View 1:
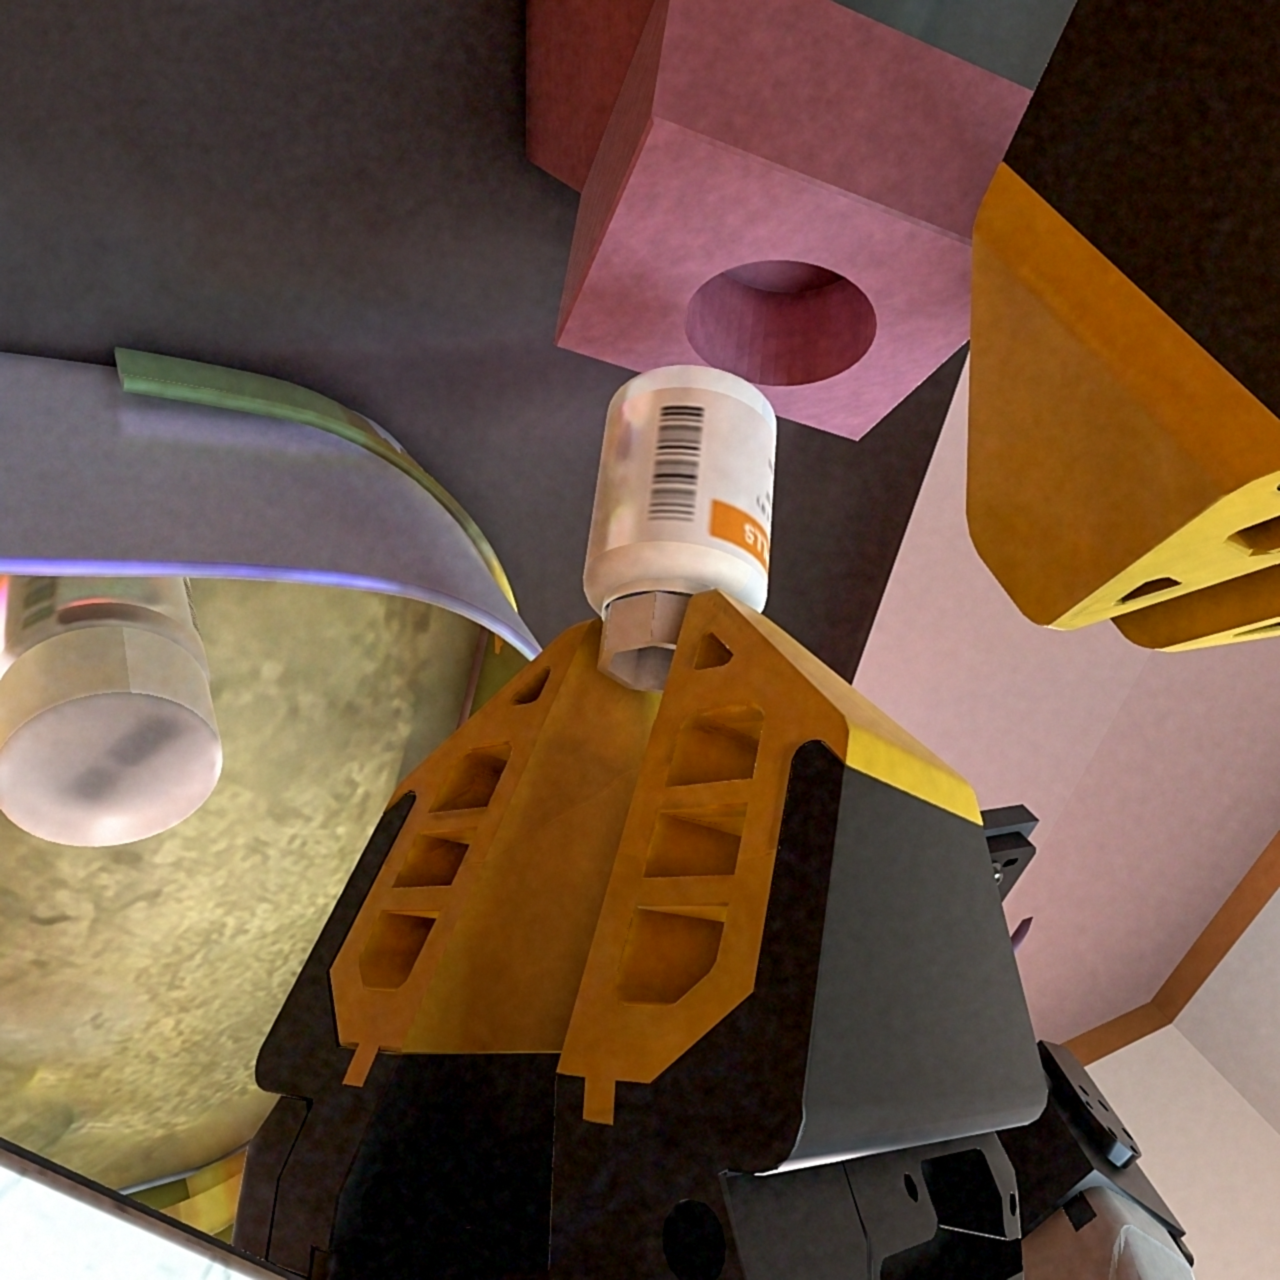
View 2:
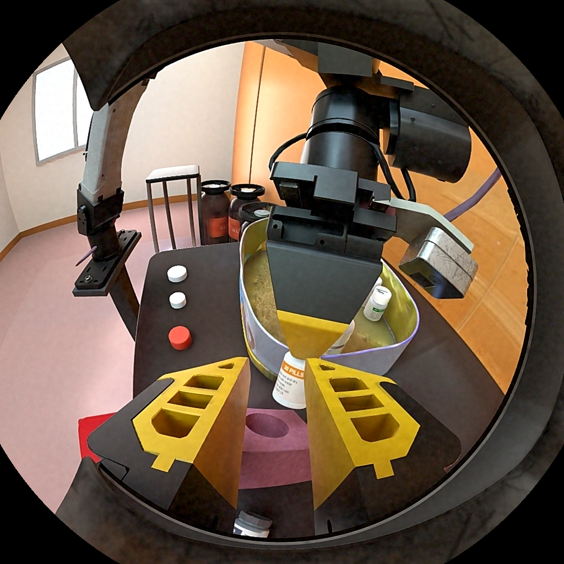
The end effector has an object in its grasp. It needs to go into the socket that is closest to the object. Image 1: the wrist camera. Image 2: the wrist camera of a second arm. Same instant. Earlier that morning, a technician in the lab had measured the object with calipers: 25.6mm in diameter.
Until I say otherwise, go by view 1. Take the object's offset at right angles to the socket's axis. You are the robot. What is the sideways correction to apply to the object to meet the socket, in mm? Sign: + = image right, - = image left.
+12 mm
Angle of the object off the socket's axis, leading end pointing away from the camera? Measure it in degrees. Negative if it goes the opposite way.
+4
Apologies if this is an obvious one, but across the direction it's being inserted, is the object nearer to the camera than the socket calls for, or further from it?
nearer
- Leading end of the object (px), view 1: (692, 417)
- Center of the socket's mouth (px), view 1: (778, 328)
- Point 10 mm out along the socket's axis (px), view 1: (774, 380)
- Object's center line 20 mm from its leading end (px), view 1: (680, 530)
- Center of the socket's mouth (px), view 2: (266, 424)
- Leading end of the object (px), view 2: (290, 399)
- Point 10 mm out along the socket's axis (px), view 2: (270, 412)
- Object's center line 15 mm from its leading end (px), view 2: (296, 381)
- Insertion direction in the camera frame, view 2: [-0.26, 0.96, -0.09]
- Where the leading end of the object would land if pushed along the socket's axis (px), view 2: (282, 423)
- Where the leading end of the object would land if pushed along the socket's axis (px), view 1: (705, 309)
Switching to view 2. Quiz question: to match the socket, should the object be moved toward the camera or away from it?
Toward it
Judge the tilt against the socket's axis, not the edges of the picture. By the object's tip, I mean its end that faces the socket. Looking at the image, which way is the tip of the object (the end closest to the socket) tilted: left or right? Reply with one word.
left
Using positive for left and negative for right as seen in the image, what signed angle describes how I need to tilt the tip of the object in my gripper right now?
-2°
